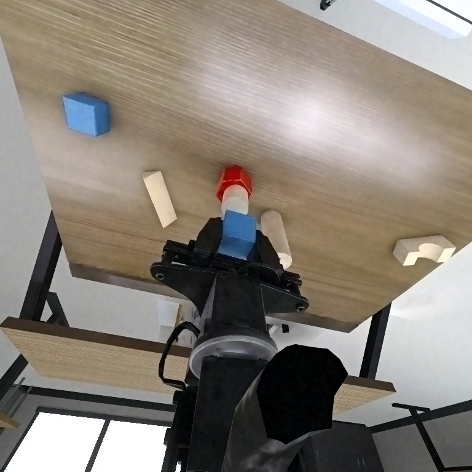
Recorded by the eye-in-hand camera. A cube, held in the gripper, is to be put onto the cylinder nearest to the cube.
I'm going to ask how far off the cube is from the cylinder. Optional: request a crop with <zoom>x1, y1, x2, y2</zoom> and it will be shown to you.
<zoom>180, 160, 290, 270</zoom>
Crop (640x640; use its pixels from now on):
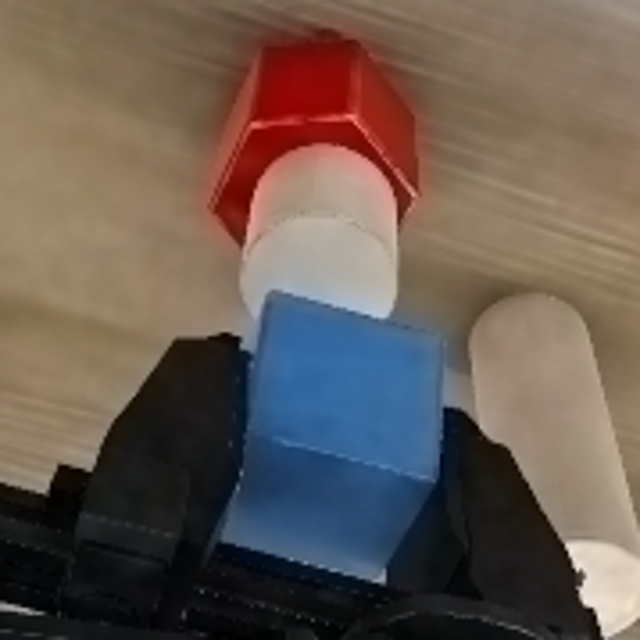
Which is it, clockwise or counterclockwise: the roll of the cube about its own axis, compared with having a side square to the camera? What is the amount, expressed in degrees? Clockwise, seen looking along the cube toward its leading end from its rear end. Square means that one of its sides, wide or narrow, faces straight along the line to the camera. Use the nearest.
Clockwise, 10.4°
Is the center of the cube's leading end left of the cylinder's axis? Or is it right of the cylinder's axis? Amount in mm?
Right, 4 mm
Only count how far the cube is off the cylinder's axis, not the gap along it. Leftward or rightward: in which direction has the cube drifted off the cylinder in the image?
Rightward
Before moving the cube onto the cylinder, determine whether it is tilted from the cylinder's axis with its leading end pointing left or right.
Right
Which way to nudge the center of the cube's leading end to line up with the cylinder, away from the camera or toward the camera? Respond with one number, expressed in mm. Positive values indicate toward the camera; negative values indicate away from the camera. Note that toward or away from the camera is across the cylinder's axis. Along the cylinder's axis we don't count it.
-5
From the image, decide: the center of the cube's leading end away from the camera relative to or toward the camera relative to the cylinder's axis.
Toward
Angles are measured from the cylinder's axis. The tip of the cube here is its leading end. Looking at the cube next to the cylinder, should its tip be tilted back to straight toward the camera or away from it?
Its tip should be tilted back away from the camera.
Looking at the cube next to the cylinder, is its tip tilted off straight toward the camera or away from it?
Its tip is tilted off toward the camera.
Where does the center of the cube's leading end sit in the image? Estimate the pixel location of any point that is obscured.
(334, 367)
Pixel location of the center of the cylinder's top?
(318, 285)
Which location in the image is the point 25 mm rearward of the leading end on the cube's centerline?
(315, 492)
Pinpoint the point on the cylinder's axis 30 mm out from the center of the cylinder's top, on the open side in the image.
(310, 380)
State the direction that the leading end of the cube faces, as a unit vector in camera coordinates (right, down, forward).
[0.11, -0.78, 0.62]
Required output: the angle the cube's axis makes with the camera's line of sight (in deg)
47.9°
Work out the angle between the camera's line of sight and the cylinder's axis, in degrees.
31.2°
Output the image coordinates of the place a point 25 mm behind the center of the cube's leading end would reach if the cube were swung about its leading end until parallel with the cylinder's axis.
(328, 466)
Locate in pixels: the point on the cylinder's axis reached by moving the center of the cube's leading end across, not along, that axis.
(309, 390)
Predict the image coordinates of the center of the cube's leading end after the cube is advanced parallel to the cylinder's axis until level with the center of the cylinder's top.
(340, 263)
